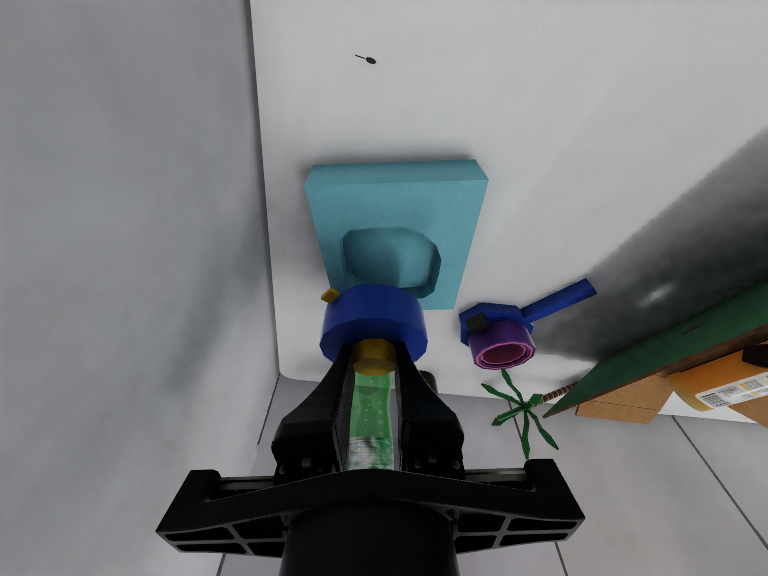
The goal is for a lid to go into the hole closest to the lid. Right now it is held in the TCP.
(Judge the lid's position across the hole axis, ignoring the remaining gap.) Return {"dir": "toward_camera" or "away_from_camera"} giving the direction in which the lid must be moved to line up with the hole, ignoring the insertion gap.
{"dir": "toward_camera"}
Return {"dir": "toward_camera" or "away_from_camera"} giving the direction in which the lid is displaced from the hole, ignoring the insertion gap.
{"dir": "away_from_camera"}
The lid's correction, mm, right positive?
13.0 mm
